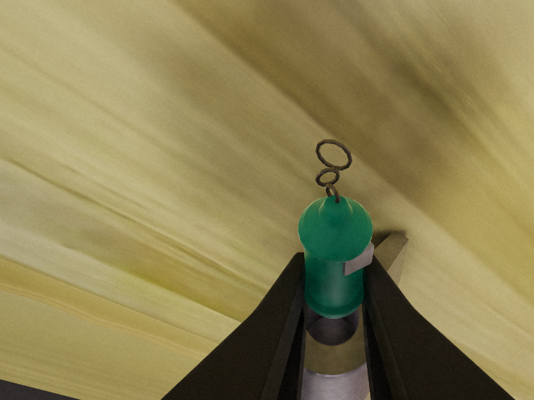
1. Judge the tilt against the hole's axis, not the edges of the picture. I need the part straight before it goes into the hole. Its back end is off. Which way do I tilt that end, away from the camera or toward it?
Away from the camera.
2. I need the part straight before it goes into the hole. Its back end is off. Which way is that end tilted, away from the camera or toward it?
Toward the camera.
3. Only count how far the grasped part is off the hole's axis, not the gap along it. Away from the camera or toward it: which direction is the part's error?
Toward the camera.
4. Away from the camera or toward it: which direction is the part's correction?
Away from the camera.
